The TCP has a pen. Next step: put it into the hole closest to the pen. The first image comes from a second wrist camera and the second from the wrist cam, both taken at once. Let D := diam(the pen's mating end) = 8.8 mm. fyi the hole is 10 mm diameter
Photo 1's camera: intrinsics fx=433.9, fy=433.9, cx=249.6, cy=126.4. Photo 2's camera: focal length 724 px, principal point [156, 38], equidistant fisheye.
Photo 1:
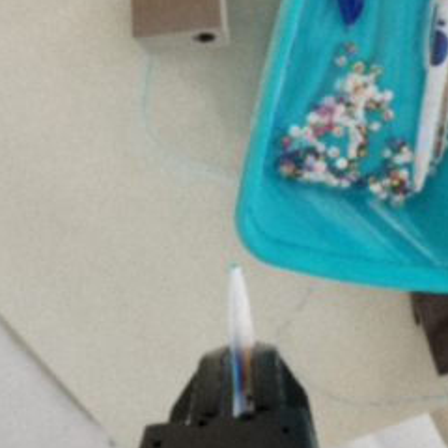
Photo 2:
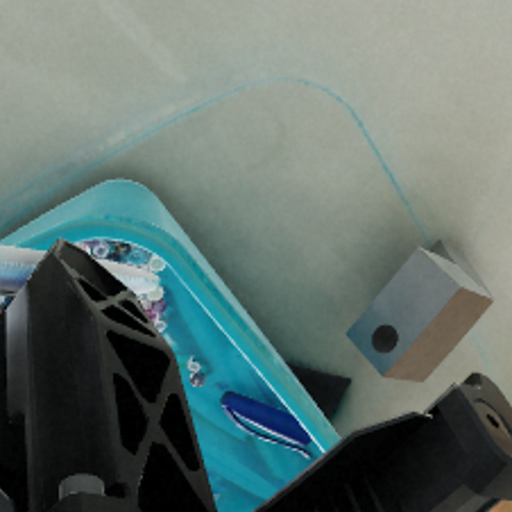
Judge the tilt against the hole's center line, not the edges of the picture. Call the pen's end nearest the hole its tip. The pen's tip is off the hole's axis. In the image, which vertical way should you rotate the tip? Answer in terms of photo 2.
Down

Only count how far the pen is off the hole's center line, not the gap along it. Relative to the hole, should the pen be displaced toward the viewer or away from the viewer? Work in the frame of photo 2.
Toward the viewer

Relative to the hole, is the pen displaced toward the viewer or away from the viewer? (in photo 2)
Away from the viewer

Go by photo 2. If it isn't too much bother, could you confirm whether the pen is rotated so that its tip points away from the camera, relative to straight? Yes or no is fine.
Yes

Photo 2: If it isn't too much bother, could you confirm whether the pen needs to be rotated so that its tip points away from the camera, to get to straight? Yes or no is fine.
No

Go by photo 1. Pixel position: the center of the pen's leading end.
[234, 265]

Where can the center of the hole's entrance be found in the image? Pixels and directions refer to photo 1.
[204, 37]

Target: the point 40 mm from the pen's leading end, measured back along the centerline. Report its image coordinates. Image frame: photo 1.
[244, 373]

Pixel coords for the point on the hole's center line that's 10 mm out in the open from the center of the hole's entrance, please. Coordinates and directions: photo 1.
[205, 58]

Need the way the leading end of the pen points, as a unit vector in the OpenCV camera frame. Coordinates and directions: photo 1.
[-0.10, -0.91, 0.40]

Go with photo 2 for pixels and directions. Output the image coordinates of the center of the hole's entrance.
[384, 338]

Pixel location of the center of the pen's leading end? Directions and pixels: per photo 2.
[155, 282]

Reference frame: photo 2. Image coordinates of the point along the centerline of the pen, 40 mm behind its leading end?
[30, 272]

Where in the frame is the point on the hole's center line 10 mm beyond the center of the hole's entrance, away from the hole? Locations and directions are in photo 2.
[370, 335]

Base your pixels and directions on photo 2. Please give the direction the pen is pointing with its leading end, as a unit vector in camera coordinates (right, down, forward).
[0.63, 0.29, 0.72]

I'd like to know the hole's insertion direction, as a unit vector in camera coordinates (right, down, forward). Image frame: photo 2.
[0.71, 0.42, 0.57]

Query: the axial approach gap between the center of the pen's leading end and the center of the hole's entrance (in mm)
99.7 mm

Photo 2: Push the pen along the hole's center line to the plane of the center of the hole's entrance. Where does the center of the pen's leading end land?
[363, 335]

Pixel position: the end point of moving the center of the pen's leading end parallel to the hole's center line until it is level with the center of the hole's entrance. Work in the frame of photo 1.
[217, 42]
